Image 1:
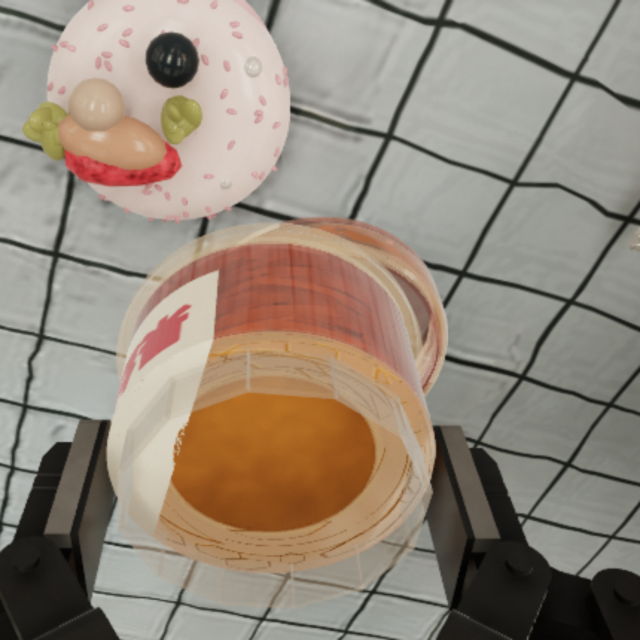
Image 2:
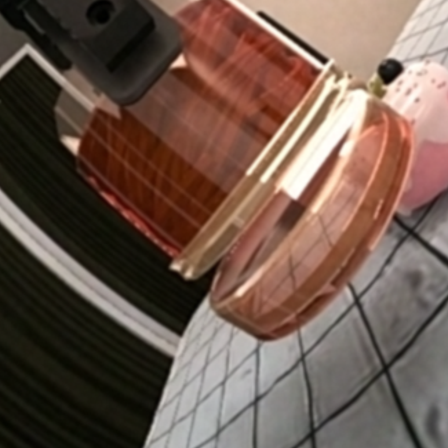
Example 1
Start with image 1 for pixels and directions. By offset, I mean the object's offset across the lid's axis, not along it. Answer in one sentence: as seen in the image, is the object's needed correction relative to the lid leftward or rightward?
Its needed correction is rightward.
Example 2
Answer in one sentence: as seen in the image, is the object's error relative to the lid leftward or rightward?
Its error is leftward.
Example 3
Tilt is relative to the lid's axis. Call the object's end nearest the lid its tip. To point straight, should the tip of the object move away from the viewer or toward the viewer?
toward
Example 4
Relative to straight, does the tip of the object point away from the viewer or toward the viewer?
away
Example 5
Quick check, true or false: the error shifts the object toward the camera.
True
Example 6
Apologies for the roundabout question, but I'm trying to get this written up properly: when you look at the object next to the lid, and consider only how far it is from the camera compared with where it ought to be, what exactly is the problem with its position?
It's too close to the camera
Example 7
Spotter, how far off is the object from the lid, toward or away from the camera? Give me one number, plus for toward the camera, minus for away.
+5.5 mm
